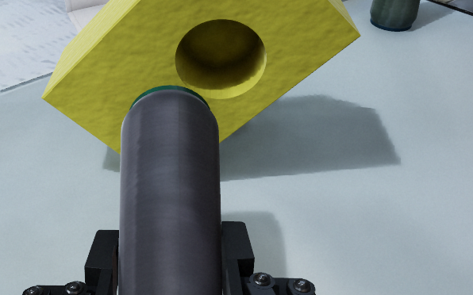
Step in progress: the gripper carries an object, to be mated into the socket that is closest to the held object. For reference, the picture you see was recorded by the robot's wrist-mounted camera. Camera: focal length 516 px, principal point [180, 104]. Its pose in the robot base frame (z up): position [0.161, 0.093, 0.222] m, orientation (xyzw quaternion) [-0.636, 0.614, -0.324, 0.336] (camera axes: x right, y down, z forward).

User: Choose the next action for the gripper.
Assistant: Tilt the object's tail end 3° to the left, pivoting on its leading end. Shift the object 21 mm to the right and 8 mm nearer to the camera. Then push it straight in.

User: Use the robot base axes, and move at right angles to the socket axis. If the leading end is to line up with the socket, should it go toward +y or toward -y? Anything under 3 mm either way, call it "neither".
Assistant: -y

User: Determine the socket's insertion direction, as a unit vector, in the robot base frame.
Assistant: [1.00, 0.00, 0.00]

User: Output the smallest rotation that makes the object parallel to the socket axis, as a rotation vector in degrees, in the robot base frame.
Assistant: [0, 1, -3]

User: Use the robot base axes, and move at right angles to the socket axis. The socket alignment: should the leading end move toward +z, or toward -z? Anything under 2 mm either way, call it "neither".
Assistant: +z

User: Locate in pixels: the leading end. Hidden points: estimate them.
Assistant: [169, 120]

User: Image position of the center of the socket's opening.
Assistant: [220, 61]

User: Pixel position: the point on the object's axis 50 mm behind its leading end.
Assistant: [170, 211]

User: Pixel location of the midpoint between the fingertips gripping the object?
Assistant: [170, 247]

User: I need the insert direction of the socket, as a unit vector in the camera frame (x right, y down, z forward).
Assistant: [0.04, -0.56, 0.83]

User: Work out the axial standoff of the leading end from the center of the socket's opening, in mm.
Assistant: 36 mm

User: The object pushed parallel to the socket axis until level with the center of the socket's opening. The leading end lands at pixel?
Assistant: [173, 74]
